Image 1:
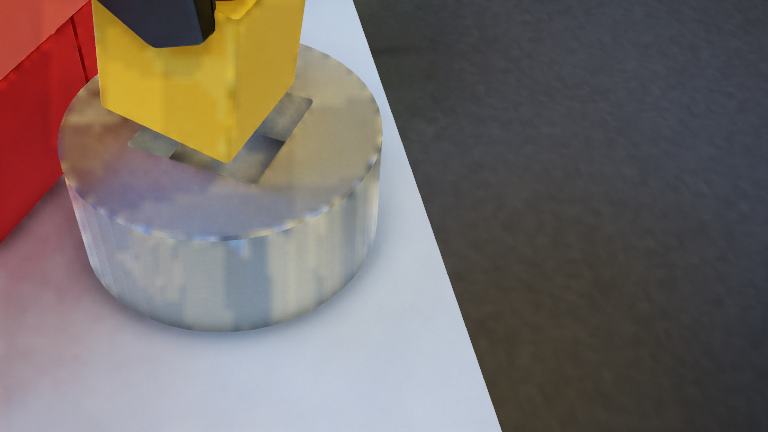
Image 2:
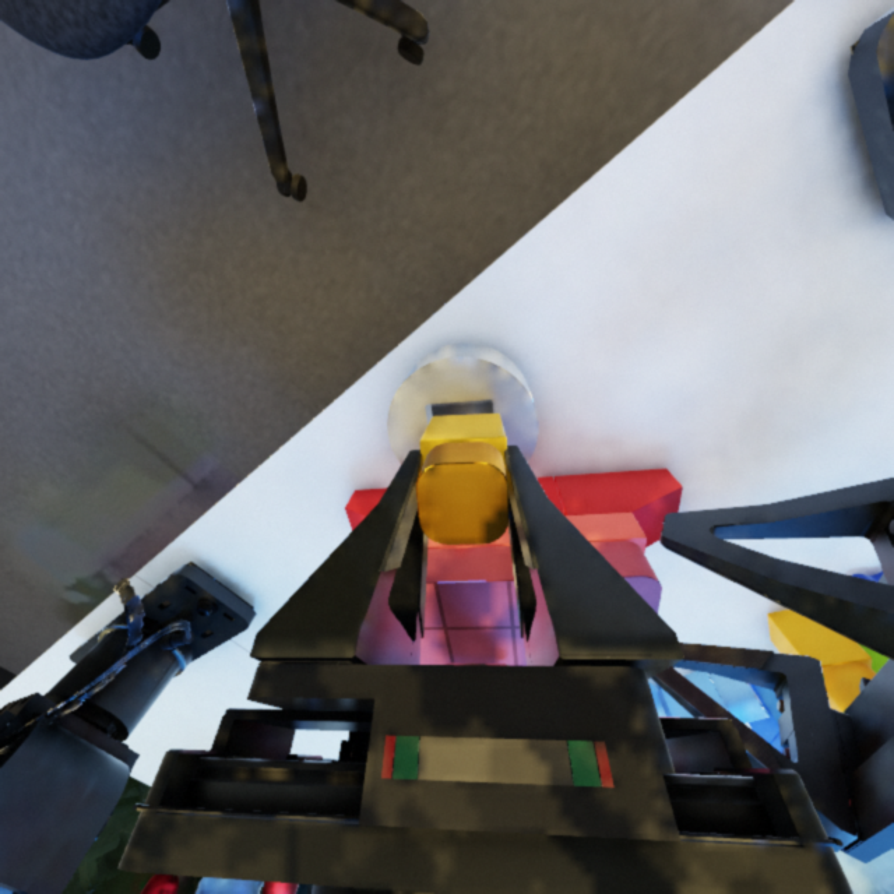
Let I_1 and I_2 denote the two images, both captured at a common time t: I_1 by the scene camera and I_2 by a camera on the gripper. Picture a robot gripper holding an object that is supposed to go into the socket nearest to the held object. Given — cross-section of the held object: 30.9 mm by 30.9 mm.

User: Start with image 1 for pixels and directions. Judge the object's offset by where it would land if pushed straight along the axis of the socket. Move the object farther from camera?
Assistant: Yes

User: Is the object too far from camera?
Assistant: No

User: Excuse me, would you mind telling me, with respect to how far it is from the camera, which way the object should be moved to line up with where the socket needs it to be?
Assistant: Farther from the camera

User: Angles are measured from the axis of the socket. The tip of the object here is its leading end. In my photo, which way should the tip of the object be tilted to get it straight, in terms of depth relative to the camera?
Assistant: Toward the camera

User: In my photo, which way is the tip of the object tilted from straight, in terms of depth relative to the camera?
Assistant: Away from the camera

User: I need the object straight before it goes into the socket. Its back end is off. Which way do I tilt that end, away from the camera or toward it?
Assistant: Away from the camera.

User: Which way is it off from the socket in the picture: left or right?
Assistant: Left

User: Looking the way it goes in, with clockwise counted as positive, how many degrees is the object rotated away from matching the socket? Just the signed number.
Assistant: +2

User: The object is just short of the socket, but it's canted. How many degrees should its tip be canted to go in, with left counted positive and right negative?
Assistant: -7°
